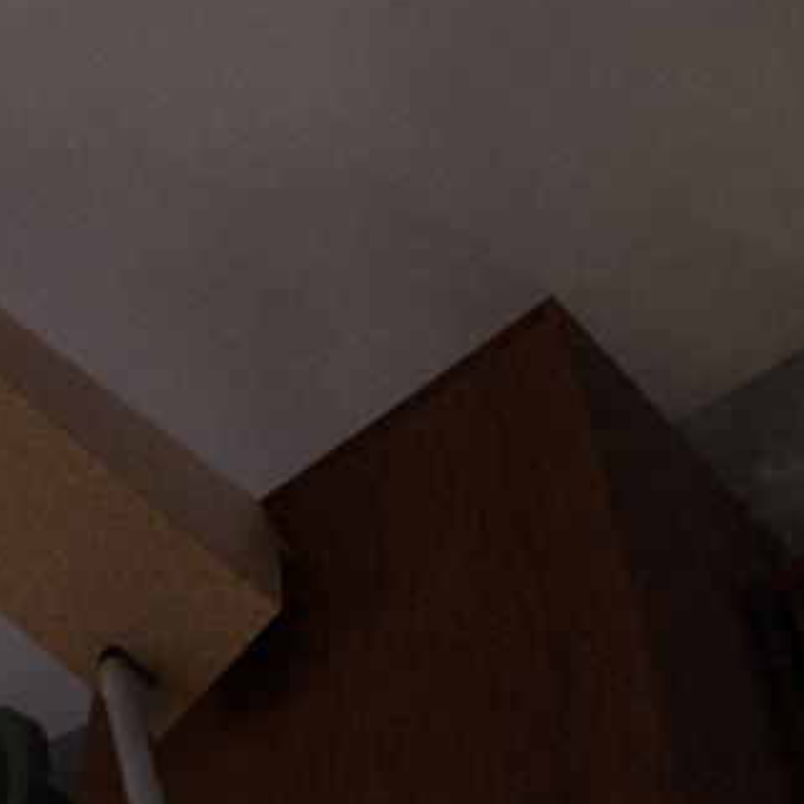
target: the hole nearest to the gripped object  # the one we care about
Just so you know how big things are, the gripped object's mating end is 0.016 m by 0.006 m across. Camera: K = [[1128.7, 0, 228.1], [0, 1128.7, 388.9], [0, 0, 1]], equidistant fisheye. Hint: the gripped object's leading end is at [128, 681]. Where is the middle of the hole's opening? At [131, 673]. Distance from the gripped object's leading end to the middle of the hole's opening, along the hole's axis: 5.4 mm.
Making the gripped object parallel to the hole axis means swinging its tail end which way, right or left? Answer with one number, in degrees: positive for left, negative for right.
14
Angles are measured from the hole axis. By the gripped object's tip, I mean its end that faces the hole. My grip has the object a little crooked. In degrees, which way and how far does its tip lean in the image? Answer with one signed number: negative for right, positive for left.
14°
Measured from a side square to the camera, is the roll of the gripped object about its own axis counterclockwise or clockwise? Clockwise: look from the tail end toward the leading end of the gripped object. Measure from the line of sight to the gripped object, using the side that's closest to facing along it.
counterclockwise
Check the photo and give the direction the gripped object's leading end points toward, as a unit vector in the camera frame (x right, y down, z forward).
[-0.20, -0.22, 0.96]
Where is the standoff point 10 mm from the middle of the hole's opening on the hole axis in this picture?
[126, 689]
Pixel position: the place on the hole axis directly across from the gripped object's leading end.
[128, 682]
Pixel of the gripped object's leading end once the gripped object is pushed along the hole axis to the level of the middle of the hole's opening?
[130, 673]
